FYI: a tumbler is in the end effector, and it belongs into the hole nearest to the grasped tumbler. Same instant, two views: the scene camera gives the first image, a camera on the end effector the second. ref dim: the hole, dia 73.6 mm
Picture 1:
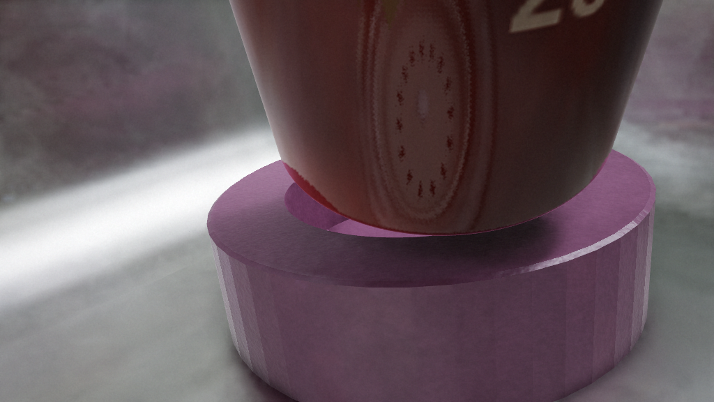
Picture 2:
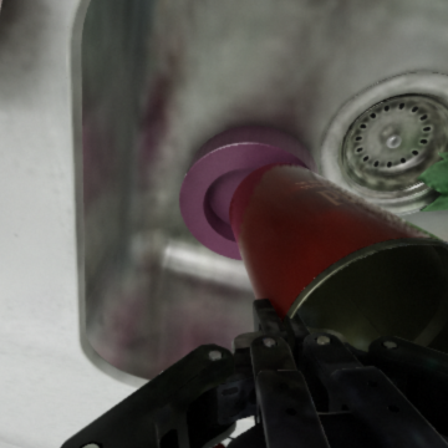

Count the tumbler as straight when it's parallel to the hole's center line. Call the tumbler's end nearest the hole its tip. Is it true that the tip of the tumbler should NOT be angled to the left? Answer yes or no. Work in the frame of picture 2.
yes
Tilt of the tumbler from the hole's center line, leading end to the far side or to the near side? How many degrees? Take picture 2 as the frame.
13° to the far side
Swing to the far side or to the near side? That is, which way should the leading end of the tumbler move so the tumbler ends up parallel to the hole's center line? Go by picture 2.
Near side
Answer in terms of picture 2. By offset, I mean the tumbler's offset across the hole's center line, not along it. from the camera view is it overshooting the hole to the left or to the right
to the right
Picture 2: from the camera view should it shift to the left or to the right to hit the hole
to the left
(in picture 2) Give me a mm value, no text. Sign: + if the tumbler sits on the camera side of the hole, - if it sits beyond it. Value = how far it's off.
16.9
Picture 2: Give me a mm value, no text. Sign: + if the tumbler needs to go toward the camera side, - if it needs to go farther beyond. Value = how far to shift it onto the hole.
-16.9
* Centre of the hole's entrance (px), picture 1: [419, 179]
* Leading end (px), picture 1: [438, 124]
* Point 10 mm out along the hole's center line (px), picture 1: [416, 144]
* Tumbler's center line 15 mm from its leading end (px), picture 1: [438, 62]
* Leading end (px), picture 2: [275, 208]
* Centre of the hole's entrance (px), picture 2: [248, 209]
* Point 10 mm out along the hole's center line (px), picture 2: [247, 216]
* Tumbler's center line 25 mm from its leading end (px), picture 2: [286, 221]
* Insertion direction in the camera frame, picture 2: [0.19, -0.63, 0.75]
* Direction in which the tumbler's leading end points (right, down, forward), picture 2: [-0.12, -0.45, 0.88]
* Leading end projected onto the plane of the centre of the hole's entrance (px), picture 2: [275, 192]
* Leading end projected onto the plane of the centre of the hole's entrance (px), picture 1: [444, 214]
